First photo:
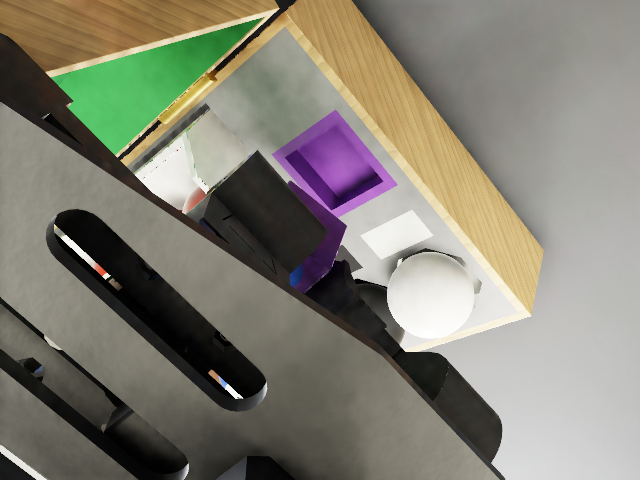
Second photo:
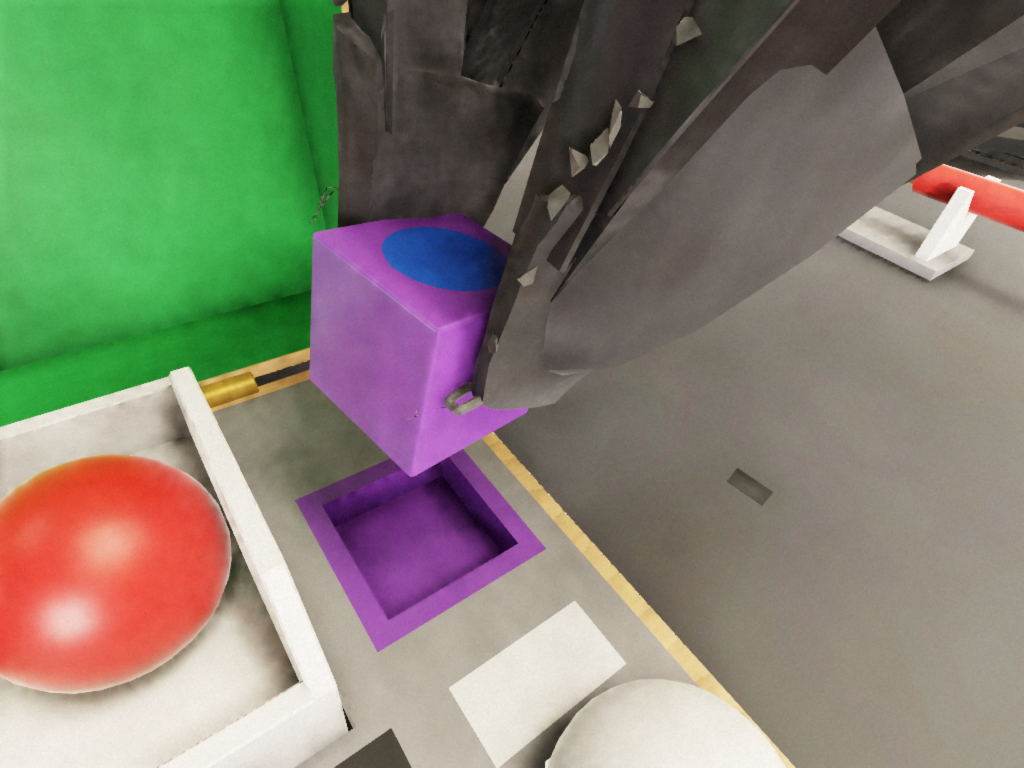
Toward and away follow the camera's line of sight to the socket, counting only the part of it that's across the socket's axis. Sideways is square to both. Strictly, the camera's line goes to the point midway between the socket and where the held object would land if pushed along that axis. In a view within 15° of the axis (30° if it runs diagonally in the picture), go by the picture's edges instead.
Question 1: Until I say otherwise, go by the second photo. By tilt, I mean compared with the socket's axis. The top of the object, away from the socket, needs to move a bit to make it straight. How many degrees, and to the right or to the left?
8° to the left

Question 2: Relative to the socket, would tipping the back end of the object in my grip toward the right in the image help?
No

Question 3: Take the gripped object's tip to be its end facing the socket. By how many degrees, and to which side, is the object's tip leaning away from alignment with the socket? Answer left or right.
8 degrees, left

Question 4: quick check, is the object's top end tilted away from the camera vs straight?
yes

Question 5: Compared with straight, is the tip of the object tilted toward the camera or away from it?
The tip is tilted 3° toward the camera.

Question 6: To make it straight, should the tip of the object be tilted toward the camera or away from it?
The tip should be tilted 3° away from the camera.

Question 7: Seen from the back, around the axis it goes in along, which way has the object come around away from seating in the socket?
Counterclockwise

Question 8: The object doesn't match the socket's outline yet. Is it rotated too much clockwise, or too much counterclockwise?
It's rotated too much counterclockwise.

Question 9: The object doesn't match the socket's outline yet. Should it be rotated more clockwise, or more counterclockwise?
It should be rotated more clockwise.
